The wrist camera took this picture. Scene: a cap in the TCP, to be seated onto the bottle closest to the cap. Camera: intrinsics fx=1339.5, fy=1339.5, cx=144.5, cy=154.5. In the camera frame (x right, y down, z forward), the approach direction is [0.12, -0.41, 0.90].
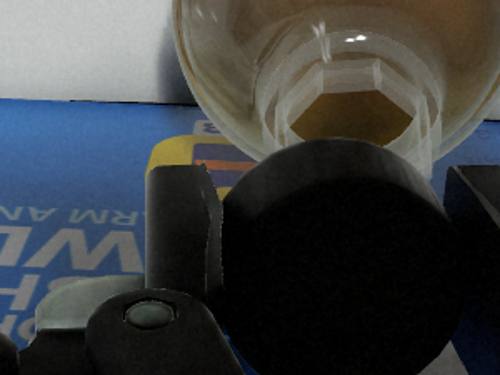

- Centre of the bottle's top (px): (353, 154)
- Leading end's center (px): (326, 249)
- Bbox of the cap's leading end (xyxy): [207, 136, 446, 354]
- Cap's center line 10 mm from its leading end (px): (341, 284)
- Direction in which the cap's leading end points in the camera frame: [-0.05, -0.36, 0.93]
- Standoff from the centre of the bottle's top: 36.7 mm
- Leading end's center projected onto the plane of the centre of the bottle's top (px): (326, 133)
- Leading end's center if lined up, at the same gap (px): (359, 274)
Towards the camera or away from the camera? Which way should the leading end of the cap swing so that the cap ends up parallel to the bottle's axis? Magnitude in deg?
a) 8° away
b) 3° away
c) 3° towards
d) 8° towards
c
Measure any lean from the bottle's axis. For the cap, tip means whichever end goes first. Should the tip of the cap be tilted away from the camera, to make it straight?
No
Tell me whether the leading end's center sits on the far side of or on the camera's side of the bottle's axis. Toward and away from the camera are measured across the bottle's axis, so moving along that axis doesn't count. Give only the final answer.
Camera's side
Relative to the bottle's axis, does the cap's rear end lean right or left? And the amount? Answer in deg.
10° right
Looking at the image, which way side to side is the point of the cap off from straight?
Left
